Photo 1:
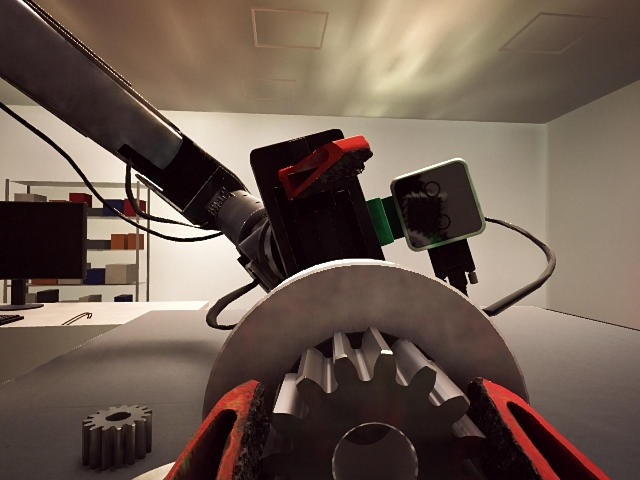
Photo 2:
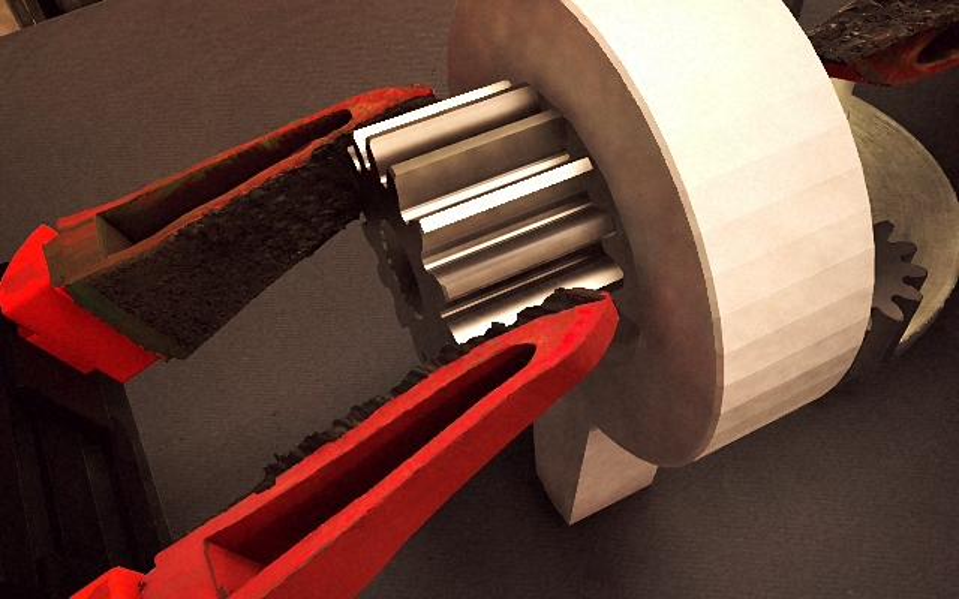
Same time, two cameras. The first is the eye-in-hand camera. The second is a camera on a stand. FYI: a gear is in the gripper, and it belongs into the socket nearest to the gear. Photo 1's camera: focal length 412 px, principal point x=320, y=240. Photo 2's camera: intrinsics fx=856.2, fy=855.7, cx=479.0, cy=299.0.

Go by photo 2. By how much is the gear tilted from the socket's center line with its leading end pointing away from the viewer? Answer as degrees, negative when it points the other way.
1
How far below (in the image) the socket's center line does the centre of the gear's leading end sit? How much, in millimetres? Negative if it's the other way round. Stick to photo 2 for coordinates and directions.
-3.1
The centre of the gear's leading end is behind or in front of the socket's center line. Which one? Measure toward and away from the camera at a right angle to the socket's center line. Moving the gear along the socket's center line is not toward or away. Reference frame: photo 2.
in front
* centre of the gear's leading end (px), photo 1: x=362, y=413
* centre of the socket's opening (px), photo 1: x=366, y=427
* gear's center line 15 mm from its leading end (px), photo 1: x=369, y=440
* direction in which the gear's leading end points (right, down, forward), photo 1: [0.02, 0.03, 1.00]
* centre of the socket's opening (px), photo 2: x=556, y=230
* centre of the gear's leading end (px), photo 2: x=550, y=212
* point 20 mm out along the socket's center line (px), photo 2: x=443, y=277
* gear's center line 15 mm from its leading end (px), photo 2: x=464, y=245
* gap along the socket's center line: 0.8 mm
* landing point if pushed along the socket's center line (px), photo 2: x=554, y=210
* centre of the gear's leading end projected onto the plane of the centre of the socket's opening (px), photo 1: x=362, y=411
